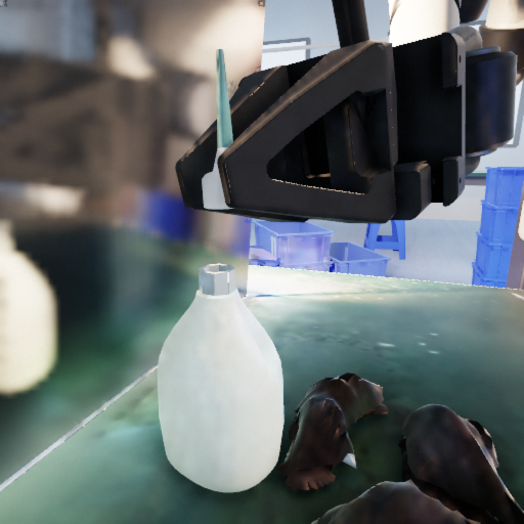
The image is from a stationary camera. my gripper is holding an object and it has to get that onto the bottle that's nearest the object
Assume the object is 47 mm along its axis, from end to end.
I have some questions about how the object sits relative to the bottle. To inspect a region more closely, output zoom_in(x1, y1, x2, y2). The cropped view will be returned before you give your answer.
zoom_in(60, 40, 340, 320)
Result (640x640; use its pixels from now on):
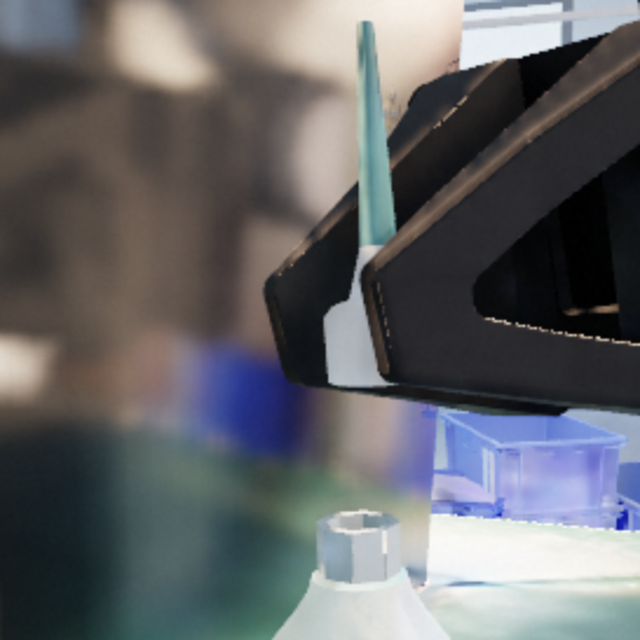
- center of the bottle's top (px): (358, 521)
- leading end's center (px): (386, 382)
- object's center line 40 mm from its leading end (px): (368, 78)
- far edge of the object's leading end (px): (385, 378)
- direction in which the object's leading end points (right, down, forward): [0.04, 0.98, 0.21]
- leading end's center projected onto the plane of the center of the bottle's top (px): (389, 522)
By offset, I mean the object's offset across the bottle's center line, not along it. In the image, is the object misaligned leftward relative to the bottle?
No
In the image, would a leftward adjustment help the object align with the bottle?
Yes
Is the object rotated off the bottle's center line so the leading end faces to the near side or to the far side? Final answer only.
near side
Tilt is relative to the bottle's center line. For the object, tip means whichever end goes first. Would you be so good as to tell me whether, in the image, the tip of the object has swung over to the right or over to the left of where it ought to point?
It has swung 2° over to the right.
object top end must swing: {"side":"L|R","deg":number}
{"side":"R","deg":2}
